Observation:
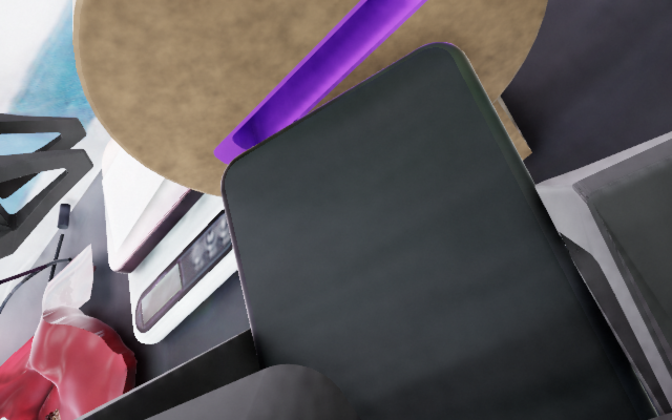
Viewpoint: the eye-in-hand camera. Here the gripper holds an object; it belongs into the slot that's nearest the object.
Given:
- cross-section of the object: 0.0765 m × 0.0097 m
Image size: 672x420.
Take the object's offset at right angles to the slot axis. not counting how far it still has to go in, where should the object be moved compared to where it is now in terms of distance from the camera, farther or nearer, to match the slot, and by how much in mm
nearer, 3.0 mm
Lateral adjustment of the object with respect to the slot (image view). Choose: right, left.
Right
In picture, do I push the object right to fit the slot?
Yes
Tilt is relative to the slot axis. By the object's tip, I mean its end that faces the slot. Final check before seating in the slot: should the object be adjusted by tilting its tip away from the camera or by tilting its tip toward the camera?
It should be adjusted by tilting its tip 4.8° away from the camera.
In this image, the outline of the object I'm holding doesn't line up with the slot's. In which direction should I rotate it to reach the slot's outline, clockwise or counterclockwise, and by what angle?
Counterclockwise, 15.4°.
